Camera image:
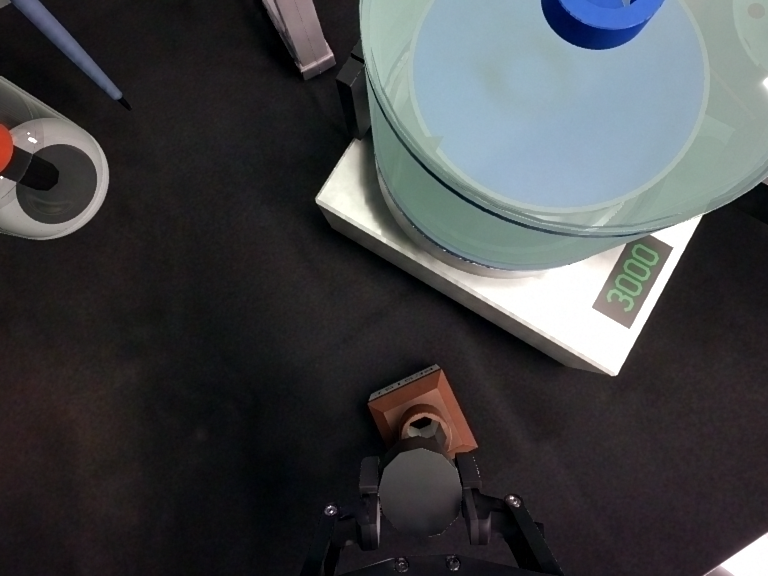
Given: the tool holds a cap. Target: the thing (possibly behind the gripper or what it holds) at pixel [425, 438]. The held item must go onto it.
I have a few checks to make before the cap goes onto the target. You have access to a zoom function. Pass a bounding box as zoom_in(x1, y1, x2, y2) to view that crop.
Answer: zoom_in(310, 350, 510, 550)
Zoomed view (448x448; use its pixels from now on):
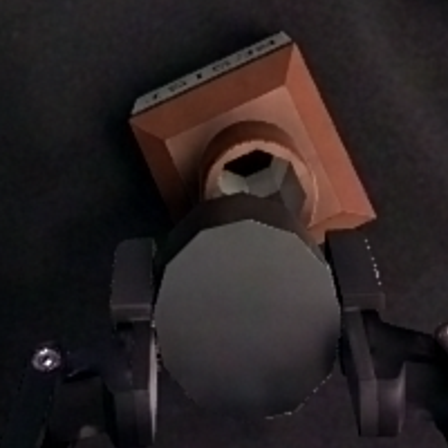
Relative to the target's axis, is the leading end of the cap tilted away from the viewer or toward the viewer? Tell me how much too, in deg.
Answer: away, 2.6 deg
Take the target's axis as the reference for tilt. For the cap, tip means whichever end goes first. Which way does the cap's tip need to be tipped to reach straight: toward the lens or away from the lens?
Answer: Toward the lens, by 2.6°.
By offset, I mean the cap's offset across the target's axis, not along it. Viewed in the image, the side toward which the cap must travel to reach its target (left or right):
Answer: Right
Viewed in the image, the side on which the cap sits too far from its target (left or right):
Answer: Left
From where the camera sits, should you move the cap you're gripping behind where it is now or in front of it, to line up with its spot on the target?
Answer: In front
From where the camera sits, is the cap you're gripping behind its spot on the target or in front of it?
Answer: Behind
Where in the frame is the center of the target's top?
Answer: (259, 197)
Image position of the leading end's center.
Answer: (241, 279)
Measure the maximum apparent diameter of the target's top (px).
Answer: 118 px
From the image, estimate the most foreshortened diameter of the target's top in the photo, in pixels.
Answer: 113 px
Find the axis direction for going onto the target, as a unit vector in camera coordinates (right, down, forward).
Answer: [0.03, 0.11, 0.99]
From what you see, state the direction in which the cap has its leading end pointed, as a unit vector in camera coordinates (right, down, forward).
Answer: [0.04, 0.16, 0.99]
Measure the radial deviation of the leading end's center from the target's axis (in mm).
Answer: 15.6 mm
